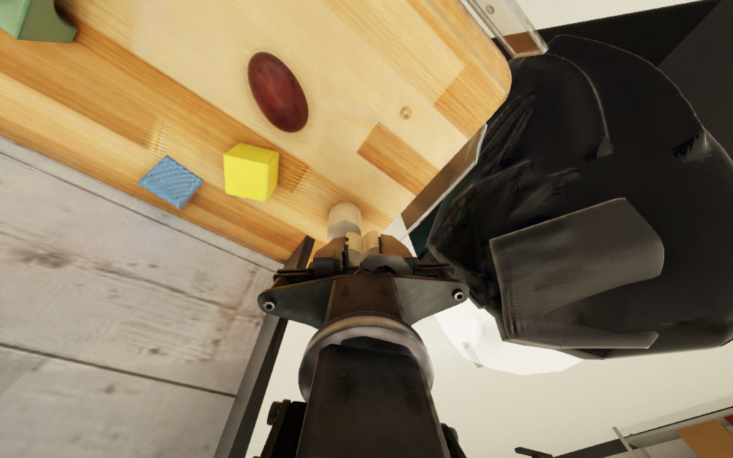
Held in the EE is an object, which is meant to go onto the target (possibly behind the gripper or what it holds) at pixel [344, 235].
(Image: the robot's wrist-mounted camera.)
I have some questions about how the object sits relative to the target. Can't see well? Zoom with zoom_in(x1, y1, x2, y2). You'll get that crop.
zoom_in(310, 170, 440, 300)
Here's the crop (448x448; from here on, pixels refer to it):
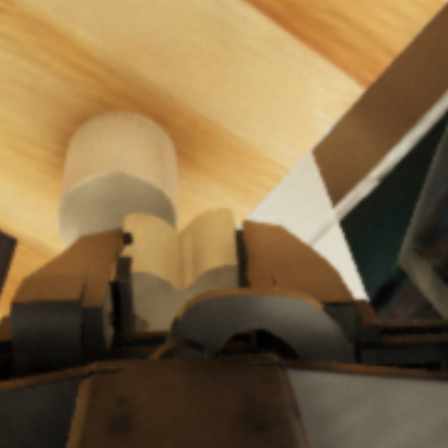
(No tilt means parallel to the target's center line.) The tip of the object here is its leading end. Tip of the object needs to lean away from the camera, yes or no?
No
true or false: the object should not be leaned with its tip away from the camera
true
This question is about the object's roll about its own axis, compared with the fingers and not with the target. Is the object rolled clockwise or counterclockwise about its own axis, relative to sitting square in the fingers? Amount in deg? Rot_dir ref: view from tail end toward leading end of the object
2° counterclockwise
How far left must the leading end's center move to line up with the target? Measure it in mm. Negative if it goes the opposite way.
+14.8
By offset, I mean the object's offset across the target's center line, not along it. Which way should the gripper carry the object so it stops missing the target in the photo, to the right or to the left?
It should carry it to the left.
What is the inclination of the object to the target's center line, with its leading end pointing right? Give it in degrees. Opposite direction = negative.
+1
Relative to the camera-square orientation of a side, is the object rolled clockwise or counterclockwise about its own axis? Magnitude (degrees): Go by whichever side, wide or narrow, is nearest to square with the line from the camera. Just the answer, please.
2° counterclockwise
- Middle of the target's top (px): (118, 224)
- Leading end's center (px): (182, 259)
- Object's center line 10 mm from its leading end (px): (183, 282)
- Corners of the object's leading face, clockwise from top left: (123, 214), (233, 206), (238, 302), (133, 309)
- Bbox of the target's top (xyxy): [57, 173, 178, 271]
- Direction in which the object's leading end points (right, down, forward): [-0.03, -0.42, 0.91]
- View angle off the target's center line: 36°
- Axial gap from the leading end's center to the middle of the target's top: 13.7 mm
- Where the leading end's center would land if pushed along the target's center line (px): (180, 223)
